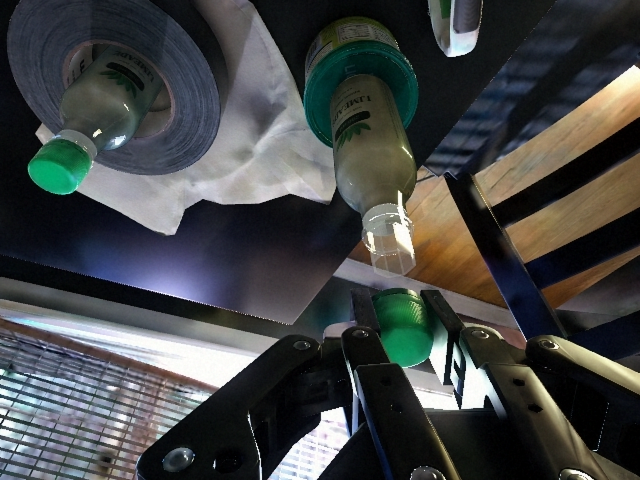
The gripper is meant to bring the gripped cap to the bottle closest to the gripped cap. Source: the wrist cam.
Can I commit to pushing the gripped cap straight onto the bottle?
No. Tilt the gripped cap's back end 11° away from the camera, pivoting on its leading end. Shift the gripped cap 3.6 mm right and 2.5 mm toward the camera. Then push it straight on.

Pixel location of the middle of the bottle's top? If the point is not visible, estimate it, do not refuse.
(393, 263)

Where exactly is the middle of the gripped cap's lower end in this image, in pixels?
(394, 309)

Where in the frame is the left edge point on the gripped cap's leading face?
(365, 314)

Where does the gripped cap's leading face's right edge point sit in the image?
(424, 304)

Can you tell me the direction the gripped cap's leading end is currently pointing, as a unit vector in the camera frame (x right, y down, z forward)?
[0.01, -0.57, 0.82]

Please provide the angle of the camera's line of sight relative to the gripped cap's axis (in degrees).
46°

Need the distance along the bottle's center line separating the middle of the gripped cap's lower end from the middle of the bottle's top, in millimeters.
22.9 mm

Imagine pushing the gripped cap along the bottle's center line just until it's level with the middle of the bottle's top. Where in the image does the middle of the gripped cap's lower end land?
(386, 268)

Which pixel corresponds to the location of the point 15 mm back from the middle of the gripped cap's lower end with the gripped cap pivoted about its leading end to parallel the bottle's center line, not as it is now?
(400, 341)

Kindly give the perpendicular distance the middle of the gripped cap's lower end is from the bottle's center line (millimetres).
4.3 mm
